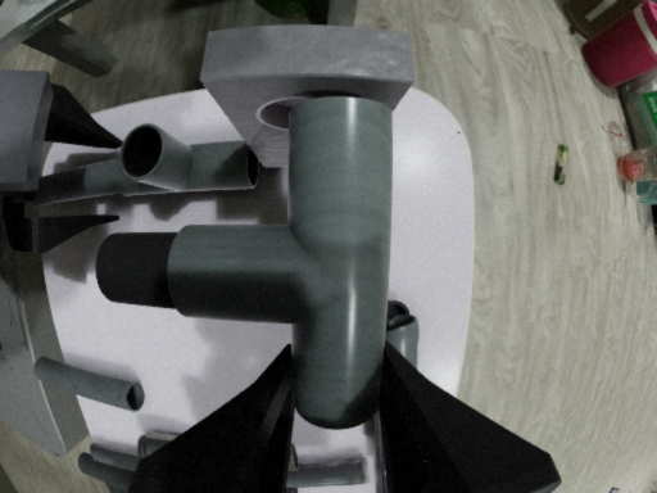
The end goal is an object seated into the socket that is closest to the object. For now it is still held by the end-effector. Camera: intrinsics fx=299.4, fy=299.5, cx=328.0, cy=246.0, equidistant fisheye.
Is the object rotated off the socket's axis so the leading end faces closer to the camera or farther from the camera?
Closer

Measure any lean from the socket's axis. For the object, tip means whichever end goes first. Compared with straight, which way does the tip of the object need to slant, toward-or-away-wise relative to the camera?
Away from the camera

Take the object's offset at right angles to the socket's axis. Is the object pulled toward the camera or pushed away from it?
pulled

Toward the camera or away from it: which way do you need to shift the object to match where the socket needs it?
Away

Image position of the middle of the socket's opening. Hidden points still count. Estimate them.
x=304, y=116

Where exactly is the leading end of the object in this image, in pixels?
x=340, y=111

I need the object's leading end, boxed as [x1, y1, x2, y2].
[289, 95, 392, 123]

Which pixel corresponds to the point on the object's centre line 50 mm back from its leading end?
x=339, y=271

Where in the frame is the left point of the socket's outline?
x=260, y=117

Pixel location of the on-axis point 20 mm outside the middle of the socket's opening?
x=302, y=168

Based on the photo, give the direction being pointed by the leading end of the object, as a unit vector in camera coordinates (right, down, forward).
[0.01, -0.99, -0.17]

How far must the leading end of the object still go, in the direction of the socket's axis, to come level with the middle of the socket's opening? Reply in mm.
5 mm

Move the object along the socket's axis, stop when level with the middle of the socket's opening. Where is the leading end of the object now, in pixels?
x=340, y=96

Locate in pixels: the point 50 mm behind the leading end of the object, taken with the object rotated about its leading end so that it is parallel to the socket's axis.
x=340, y=275
